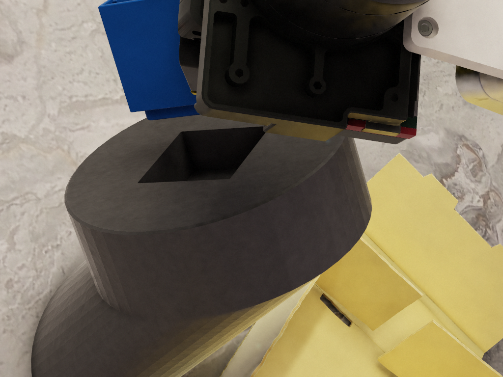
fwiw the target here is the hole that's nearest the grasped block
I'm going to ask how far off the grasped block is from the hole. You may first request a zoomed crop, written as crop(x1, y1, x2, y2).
crop(50, 0, 360, 310)
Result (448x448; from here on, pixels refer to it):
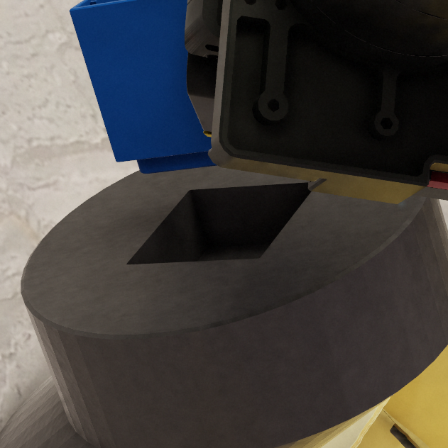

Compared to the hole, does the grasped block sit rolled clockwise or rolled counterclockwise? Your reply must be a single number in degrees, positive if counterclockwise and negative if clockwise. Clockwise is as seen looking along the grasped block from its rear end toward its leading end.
1

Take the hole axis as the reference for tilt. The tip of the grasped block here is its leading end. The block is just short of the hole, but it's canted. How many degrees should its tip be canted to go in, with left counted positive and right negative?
-2°

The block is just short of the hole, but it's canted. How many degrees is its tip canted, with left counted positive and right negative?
+2°

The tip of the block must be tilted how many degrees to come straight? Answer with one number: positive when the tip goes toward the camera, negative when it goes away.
-7°

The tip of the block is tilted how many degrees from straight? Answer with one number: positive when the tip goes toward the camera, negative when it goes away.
+7°

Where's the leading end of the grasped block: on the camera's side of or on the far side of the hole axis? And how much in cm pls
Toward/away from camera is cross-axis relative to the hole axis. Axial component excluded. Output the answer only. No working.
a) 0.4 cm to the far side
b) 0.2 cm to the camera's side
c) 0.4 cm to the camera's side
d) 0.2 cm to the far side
d

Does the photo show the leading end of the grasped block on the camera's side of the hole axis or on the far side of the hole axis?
far side

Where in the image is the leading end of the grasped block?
x=208, y=149

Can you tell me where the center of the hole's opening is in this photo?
x=223, y=222

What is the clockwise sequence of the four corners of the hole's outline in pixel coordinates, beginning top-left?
x=189, y=189, x=319, y=181, x=259, y=258, x=125, y=264

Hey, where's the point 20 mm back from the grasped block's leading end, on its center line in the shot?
x=184, y=70

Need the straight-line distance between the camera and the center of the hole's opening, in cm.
59.0 cm

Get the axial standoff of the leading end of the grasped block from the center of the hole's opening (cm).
1.9

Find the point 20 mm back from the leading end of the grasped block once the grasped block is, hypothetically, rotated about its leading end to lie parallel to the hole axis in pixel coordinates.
x=183, y=74

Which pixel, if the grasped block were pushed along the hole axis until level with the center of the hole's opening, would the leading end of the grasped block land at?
x=230, y=217
